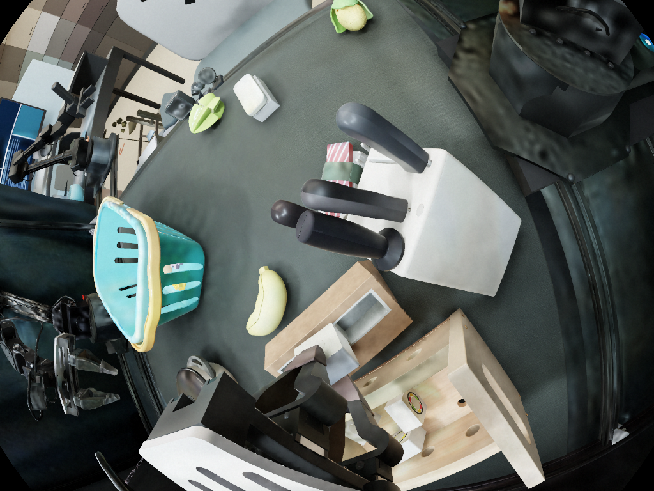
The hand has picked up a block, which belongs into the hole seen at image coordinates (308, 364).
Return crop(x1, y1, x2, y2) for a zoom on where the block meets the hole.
crop(280, 240, 420, 380)
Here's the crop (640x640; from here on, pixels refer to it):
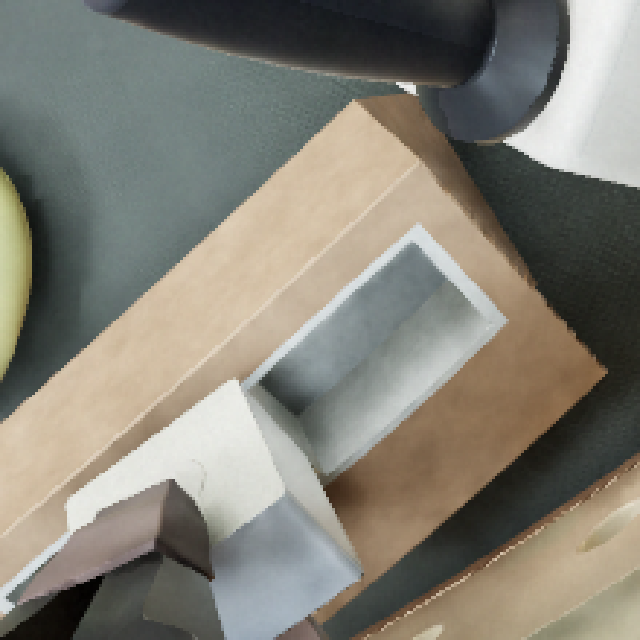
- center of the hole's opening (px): [128, 569]
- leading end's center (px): [185, 478]
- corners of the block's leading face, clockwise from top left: [64, 500], [235, 375], [305, 453], [140, 571]
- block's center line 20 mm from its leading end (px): [206, 542]
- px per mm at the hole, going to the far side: 4.2
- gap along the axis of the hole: 2.7 mm
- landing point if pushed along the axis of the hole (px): [183, 469]

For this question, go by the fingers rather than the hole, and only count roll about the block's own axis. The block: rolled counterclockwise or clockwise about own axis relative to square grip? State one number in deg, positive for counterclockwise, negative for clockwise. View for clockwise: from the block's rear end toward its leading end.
1

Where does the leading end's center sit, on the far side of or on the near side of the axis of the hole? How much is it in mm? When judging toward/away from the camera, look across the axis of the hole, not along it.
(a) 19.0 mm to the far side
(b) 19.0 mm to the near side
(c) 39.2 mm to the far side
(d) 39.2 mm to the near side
b

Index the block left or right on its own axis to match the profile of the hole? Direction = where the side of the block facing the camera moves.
left
